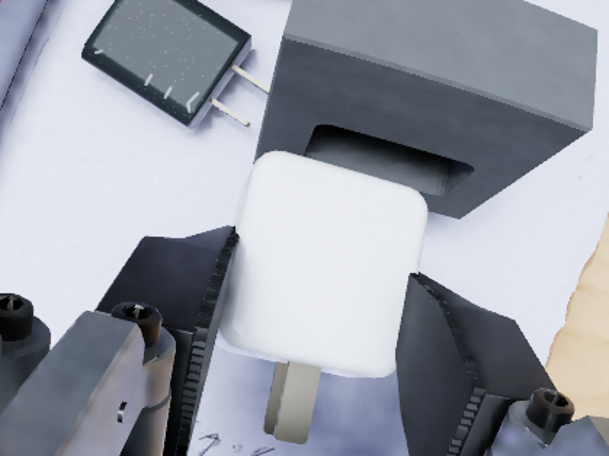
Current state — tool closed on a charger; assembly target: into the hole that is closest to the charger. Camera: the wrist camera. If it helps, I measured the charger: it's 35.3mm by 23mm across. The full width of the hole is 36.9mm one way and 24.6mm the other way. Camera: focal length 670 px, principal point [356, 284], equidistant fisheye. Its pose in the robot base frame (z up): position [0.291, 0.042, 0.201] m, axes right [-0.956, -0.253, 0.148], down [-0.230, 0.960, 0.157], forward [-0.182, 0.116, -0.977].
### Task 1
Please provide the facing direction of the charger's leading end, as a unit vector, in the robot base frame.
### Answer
[0.01, -0.95, -0.30]
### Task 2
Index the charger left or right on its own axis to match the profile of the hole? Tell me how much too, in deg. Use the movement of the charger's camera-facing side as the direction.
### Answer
Left, 5 degrees
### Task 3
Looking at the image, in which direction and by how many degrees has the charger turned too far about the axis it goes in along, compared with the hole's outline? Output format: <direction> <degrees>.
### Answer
clockwise 5
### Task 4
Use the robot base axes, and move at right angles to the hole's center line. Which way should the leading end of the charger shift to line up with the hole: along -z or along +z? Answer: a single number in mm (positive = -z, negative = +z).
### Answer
13
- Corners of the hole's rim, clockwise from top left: [317, 121], [479, 167], [442, 197], [301, 159]
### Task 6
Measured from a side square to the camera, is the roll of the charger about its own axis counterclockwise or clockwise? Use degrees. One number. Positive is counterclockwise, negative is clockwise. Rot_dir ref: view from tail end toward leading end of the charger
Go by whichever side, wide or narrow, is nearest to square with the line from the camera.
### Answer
-12
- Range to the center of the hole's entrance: 15.6 cm
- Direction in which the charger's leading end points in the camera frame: [0.19, -0.97, 0.18]
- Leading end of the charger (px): [335, 180]
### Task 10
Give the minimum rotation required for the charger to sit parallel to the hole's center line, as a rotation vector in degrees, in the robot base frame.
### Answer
[1, 0, -1]
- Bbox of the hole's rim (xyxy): [301, 121, 479, 197]
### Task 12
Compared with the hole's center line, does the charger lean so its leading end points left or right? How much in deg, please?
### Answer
Left, 1 degree
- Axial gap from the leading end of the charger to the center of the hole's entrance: 13 mm
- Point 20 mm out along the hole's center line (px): [369, 244]
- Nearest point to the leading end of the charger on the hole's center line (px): [375, 212]
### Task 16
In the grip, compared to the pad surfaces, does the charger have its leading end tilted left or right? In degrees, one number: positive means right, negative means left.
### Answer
0
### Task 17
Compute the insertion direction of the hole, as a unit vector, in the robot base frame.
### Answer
[0.00, -0.95, -0.31]
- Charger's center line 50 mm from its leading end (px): [285, 426]
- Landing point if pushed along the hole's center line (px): [347, 125]
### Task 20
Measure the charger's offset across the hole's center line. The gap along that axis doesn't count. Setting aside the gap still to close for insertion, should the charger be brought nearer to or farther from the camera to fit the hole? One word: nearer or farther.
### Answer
farther
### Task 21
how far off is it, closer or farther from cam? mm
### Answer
closer, 16 mm
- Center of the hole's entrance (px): [385, 162]
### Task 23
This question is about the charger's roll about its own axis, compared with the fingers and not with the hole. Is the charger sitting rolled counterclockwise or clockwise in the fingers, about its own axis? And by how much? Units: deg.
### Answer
Clockwise, 6 degrees
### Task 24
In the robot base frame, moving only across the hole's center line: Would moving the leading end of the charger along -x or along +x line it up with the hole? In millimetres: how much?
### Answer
-x, 12 mm
